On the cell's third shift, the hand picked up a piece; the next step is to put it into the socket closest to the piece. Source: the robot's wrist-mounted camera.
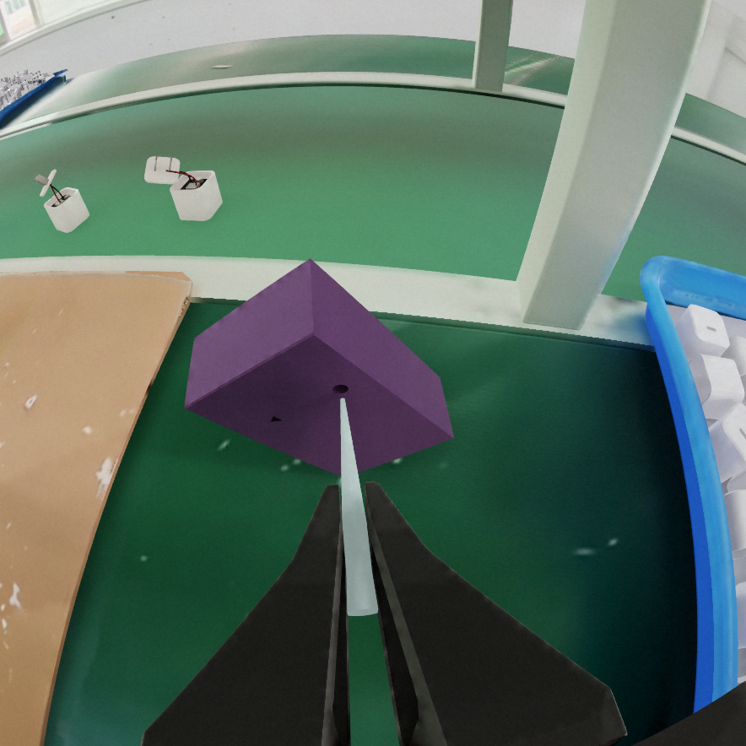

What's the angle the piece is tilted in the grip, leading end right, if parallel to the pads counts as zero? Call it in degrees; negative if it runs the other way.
0
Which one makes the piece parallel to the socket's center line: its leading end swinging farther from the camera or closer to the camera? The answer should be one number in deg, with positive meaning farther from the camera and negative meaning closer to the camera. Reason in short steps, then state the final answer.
Leading end at (342, 399)
50 mm back along its center line: (357, 554)
If it were straight, that would be at (358, 561)
The difference has a component of 4.7 px closer to the camera
At about 0.66 px/mm, that's 4.7 / 0.66 = 7.1 mm
Its tail end leans asin(7.1 / 50) = 8° that way, so its leading end points farther from the camera
Answer: -8
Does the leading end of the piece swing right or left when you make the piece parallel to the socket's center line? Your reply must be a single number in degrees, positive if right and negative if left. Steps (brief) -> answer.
Leading end at (342, 399)
50 mm back along its center line: (357, 554)
If it were straight, that would be at (358, 561)
The difference has a component of 0.2 px left
At about 3.94 px/mm, that's 0.2 / 3.94 = 0.1 mm
Its tail end leans asin(0.1 / 50) = 0° that way
Answer: 0
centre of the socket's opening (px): (340, 389)
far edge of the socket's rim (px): (340, 393)
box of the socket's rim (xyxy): [331, 384, 348, 393]
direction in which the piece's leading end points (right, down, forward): [-0.07, -0.71, 0.70]
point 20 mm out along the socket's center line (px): (345, 447)
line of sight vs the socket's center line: 58°
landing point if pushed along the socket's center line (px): (341, 389)
